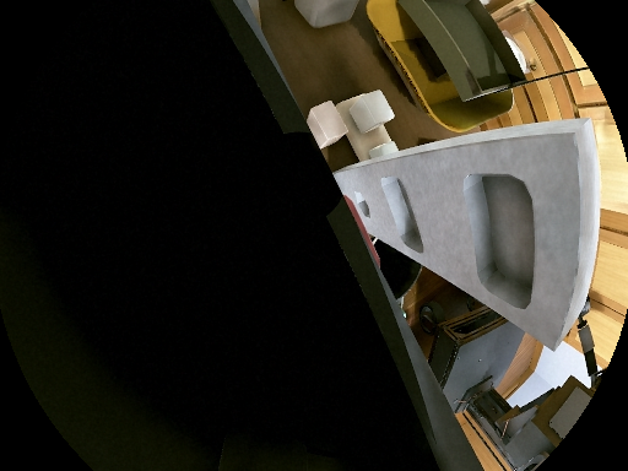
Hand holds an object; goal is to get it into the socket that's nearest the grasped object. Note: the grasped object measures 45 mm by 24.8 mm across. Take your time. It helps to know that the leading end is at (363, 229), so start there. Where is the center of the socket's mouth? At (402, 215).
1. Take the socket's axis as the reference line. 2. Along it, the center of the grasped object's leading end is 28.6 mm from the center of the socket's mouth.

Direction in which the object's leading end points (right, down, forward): [0.88, -0.47, 0.01]
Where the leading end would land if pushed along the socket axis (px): (406, 206)

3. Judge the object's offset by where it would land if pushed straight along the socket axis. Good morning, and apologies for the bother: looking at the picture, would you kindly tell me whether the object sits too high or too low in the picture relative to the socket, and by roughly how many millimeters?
Too high, by 3.1 mm

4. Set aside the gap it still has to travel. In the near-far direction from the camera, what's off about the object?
It's too near the camera.

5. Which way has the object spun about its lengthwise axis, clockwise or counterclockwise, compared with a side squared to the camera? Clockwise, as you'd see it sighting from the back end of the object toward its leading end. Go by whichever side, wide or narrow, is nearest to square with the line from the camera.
Clockwise

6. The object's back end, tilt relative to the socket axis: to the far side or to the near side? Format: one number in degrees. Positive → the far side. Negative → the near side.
1

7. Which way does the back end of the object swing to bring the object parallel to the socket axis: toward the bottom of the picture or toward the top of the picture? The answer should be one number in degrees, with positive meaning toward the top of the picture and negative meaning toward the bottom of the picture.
2

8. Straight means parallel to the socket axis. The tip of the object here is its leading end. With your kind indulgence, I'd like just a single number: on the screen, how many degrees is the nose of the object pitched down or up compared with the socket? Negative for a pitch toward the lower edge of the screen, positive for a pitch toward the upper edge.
+2°

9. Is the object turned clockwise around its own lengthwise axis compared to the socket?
No
